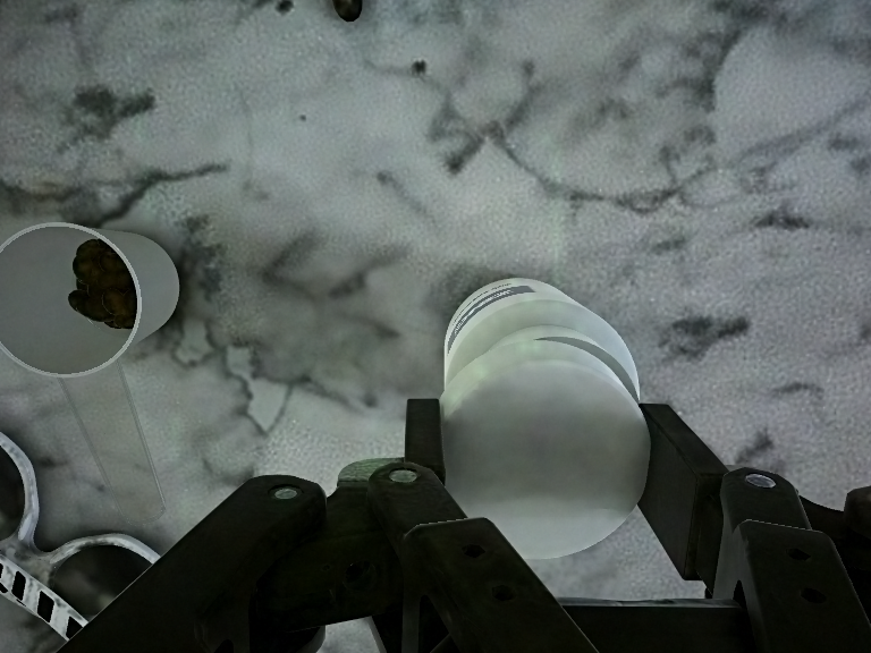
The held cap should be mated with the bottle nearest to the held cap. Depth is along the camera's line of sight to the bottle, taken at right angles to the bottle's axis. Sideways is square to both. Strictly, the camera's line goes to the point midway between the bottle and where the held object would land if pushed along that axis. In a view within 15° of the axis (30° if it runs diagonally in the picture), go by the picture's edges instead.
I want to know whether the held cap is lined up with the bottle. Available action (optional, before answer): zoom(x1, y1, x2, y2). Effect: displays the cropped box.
zoom(280, 160, 690, 570)
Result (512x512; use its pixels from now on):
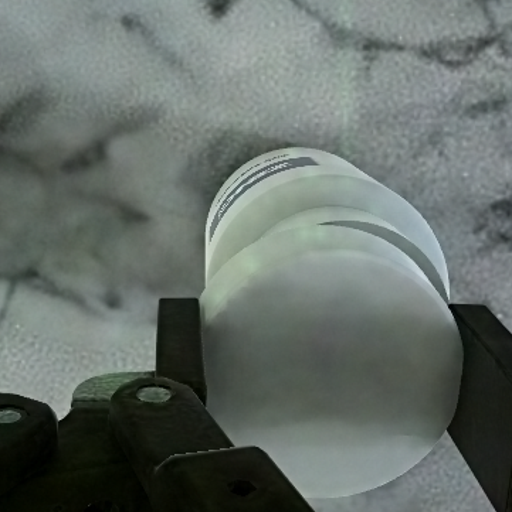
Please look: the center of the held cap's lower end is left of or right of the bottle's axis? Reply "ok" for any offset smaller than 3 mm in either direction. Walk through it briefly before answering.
Leading end at (315, 346), bottle at (343, 325)
Gap along the axis ≈ 8.1 mm
Pushed straight on, it lands at (310, 334)
Its miss has a component of 33.6 px left
Scale that way ≈ 5.28 px/mm
Offset = 33.6 / 5.28 = 6.4 mm
=> left
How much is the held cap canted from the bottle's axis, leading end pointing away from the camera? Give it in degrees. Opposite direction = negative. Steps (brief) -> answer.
Leading end at (315, 346)
10 mm back along its center line: (325, 371)
If it were straight, that would be at (323, 364)
The difference has a component of 7.6 px away from the camera
At about 5.6 px/mm, that's 7.6 / 5.6 = 1.4 mm
Its tail end leans asin(1.4 / 10) = 8° that way, so its leading end points toward the camera
=> -8
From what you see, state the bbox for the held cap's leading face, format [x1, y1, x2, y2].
[186, 224, 443, 460]
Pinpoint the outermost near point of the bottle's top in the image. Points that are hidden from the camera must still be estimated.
(299, 230)
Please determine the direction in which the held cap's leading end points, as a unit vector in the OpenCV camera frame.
[-0.04, -0.28, 0.96]
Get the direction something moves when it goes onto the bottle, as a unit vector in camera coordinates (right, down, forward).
[0.01, -0.15, 0.99]
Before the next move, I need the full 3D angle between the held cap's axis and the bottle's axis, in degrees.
8 degrees
